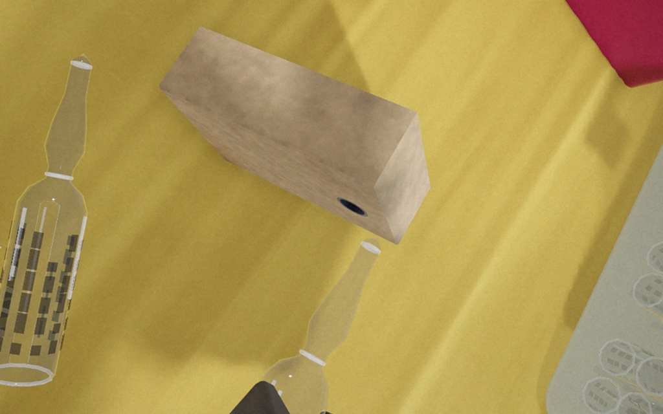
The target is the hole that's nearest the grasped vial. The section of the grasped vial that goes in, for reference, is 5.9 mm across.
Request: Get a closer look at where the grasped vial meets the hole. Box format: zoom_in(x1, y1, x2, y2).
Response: zoom_in(310, 160, 510, 360)
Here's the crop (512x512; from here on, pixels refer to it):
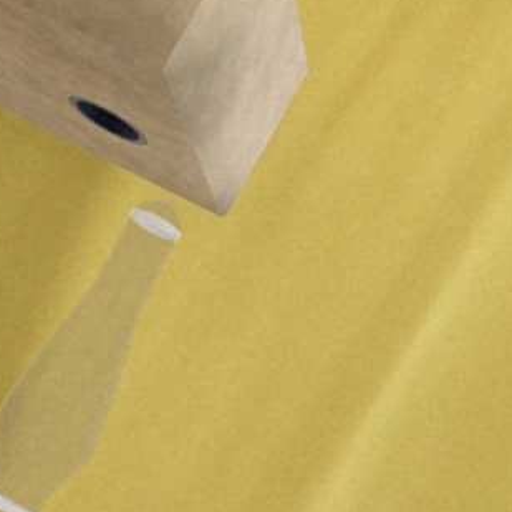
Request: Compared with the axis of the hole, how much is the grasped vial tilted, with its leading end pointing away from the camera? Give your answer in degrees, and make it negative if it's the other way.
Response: 0
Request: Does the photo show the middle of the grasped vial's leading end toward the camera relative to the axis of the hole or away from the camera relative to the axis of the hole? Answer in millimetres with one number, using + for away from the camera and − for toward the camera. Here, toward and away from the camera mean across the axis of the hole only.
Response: -3.5
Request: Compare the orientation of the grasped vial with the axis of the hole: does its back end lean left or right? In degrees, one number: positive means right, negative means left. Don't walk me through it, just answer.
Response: 2
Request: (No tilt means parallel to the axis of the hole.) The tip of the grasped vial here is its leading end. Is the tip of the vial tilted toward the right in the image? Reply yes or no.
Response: no
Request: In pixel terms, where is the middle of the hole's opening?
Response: [107, 120]
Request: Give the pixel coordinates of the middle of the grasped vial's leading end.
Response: [169, 196]
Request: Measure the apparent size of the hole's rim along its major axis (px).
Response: 74 px
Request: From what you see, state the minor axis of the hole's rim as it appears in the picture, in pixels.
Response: 16 px
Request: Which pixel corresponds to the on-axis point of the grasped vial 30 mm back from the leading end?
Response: [17, 485]
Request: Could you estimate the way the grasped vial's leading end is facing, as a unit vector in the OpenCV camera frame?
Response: [0.47, -0.86, 0.20]
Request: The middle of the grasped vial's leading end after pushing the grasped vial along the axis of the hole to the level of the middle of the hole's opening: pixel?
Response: [191, 159]
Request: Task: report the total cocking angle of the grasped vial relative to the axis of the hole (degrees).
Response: 2°
